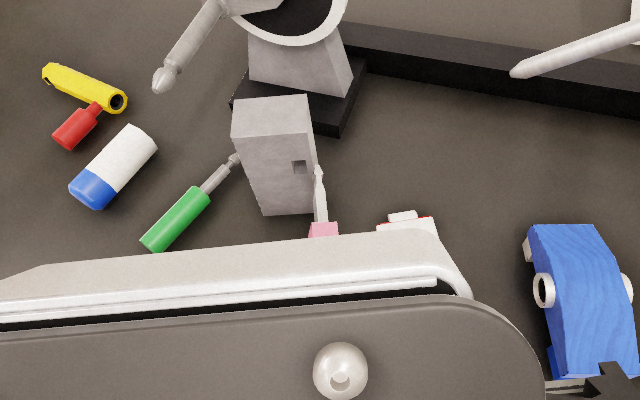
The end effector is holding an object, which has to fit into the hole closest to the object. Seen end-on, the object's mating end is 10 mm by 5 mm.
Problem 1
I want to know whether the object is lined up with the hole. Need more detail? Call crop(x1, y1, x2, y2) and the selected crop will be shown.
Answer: crop(260, 130, 360, 230)
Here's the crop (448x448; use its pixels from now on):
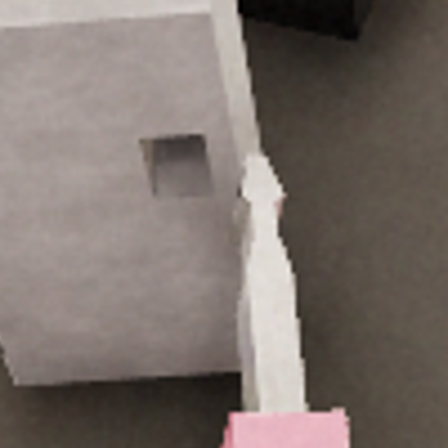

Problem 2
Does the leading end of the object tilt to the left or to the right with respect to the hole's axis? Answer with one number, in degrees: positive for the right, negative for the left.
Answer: -3

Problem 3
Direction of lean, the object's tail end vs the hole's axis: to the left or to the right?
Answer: right
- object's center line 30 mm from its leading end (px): (273, 401)
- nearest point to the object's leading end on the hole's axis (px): (178, 171)
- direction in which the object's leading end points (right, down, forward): [-0.08, -0.86, 0.50]

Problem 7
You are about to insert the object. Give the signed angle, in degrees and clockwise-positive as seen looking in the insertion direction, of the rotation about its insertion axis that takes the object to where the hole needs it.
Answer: -13°

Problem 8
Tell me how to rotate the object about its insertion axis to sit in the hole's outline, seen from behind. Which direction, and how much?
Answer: Counterclockwise, 13 degrees
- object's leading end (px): (252, 170)
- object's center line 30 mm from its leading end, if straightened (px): (257, 399)
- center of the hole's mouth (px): (178, 167)
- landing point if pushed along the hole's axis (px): (252, 166)

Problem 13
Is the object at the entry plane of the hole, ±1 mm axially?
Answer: yes
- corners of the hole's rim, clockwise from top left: (138, 138), (203, 133), (216, 195), (154, 199)
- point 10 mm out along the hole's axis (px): (178, 240)
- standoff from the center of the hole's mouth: 0.5 mm
